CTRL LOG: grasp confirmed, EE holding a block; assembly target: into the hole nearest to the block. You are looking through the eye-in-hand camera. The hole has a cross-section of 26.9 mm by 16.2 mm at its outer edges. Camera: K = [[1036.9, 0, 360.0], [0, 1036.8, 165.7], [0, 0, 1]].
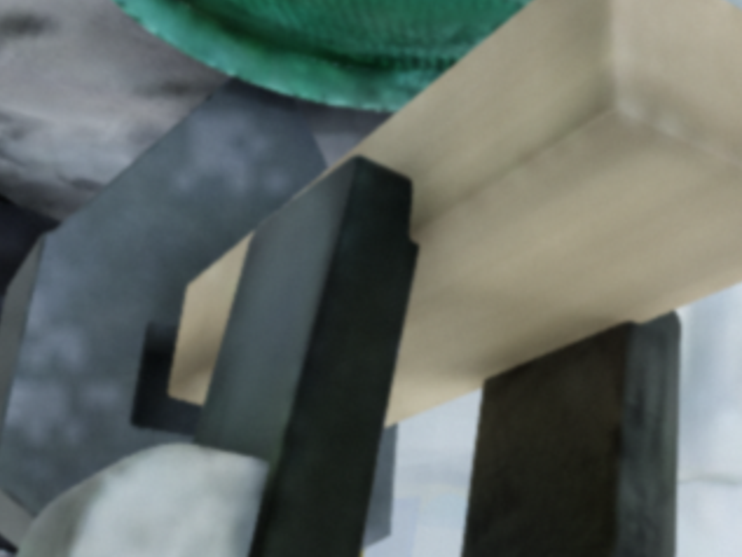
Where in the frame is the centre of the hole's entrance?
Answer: (222, 387)
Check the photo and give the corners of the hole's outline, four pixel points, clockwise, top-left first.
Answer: (147, 320), (305, 352), (295, 453), (129, 425)
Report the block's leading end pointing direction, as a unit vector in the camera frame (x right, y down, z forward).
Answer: [-0.51, 0.41, 0.76]
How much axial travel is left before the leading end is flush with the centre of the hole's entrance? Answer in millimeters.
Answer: 33.5 mm
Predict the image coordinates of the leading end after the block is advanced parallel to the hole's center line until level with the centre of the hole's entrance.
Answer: (187, 406)
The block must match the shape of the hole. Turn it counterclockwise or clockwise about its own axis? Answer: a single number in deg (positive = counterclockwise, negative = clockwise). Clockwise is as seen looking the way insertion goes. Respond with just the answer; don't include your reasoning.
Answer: 3
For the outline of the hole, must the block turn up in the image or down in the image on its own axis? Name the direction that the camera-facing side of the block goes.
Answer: Down
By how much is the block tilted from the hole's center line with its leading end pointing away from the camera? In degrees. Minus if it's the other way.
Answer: -6
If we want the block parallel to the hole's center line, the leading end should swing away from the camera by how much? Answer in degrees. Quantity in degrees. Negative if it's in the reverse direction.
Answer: 6
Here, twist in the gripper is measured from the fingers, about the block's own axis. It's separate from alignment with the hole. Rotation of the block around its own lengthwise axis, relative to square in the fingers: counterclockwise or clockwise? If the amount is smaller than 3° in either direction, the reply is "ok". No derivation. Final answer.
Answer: Counterclockwise
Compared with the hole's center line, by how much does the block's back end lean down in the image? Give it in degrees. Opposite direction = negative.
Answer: -2
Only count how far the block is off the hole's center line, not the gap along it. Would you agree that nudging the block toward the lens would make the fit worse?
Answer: Yes
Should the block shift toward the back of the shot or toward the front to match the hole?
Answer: Toward the back
